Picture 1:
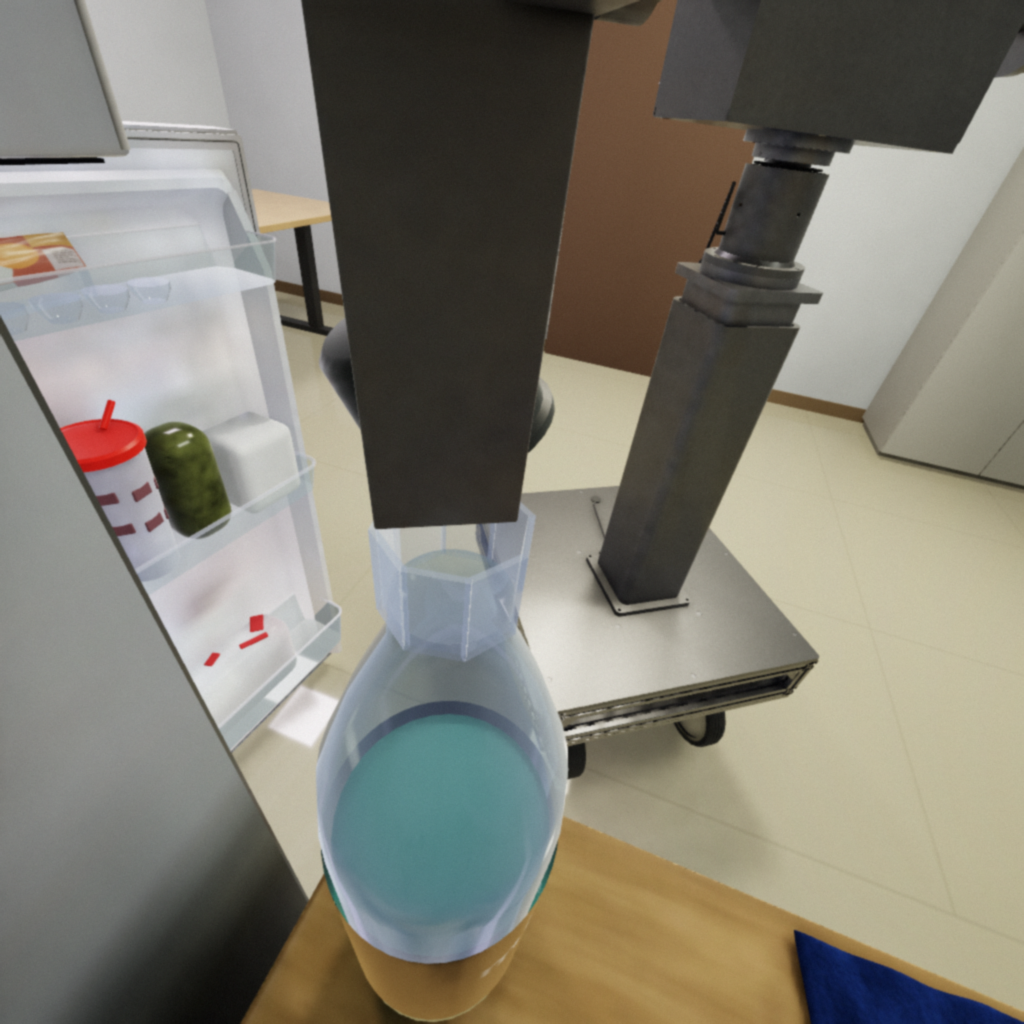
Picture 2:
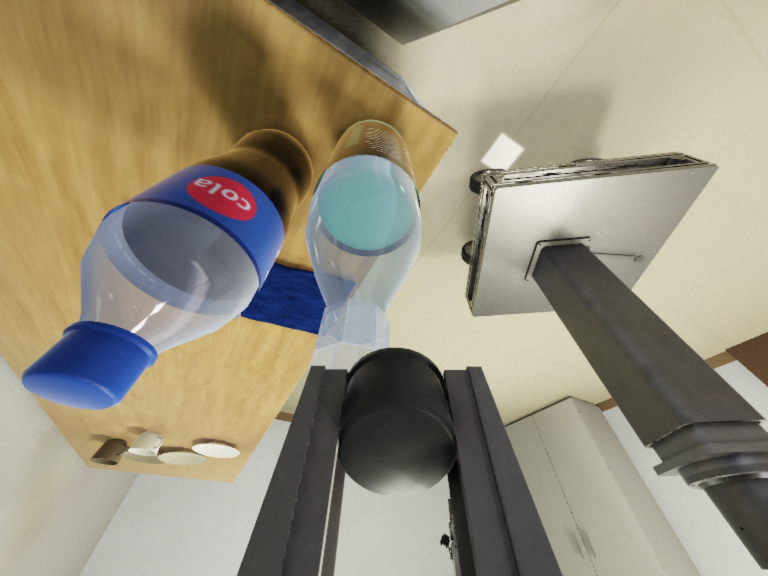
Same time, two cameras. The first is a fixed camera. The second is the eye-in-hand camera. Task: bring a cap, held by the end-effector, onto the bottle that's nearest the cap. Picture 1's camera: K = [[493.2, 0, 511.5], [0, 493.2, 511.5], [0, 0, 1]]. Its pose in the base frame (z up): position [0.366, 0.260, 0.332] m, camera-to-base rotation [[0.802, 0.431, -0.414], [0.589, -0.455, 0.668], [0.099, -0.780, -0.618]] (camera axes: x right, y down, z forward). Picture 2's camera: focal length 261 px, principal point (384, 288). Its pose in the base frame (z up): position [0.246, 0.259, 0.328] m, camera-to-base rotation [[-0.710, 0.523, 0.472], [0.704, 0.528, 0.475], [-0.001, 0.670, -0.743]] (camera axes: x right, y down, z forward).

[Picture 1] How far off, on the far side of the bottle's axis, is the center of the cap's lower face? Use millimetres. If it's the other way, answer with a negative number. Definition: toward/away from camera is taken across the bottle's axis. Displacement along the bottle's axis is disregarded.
17.6
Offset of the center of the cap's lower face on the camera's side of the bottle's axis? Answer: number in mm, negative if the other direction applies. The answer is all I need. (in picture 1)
-17.6
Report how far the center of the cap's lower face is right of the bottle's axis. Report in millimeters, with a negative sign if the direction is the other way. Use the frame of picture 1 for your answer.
0.9
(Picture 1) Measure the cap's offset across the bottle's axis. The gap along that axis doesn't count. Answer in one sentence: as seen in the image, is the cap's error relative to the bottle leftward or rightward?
Its error is rightward.
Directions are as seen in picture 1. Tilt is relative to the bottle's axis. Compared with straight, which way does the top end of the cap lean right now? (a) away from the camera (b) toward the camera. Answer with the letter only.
b
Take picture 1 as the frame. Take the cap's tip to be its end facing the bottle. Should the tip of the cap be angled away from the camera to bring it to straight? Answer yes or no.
no
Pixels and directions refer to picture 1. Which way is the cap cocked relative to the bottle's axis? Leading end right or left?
right
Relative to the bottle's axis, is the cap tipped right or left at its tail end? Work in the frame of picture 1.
left
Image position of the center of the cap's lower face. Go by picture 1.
(464, 430)
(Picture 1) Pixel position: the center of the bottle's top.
(455, 521)
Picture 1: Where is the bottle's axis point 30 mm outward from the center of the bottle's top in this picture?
(461, 368)
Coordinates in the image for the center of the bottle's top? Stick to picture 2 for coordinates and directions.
(349, 365)
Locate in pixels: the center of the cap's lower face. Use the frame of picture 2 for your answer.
(394, 392)
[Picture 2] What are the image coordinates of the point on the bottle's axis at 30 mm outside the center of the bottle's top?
(339, 452)
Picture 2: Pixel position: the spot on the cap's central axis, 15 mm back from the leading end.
(395, 424)
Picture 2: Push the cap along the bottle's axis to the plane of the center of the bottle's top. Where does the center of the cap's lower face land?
(393, 369)
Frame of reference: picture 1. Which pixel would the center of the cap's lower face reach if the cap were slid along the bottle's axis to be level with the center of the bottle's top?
(462, 469)
